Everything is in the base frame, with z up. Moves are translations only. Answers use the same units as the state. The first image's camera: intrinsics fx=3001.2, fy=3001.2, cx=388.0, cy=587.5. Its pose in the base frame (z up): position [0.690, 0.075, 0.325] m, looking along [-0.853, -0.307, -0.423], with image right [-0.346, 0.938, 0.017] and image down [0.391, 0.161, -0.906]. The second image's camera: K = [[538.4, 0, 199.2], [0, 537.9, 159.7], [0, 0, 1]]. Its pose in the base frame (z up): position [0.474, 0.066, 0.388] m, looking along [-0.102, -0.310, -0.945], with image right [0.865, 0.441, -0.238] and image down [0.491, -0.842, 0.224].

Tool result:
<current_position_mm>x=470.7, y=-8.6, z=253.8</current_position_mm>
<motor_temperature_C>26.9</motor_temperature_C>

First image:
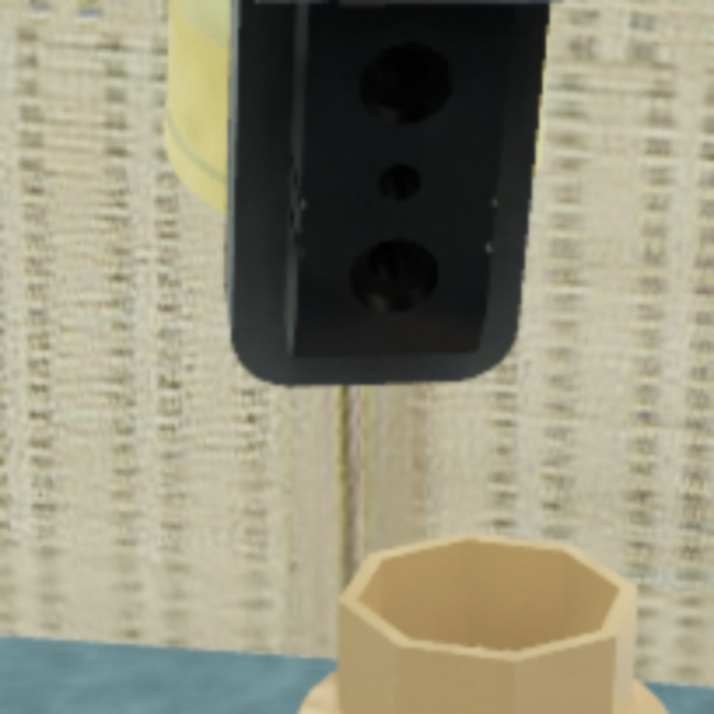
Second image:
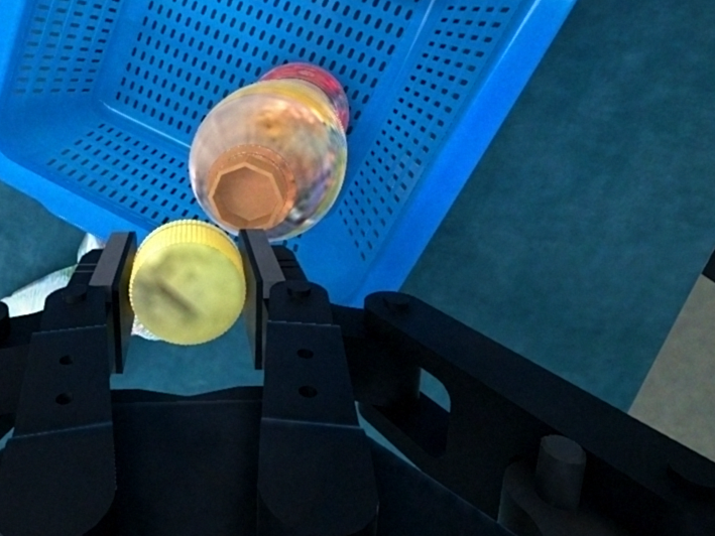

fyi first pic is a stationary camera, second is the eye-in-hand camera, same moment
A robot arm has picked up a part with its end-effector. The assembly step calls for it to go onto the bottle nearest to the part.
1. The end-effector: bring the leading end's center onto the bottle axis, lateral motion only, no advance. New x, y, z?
x=474.6, y=5.4, z=253.8
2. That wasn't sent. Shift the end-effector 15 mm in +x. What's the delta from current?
x=15.0, y=0.0, z=0.0
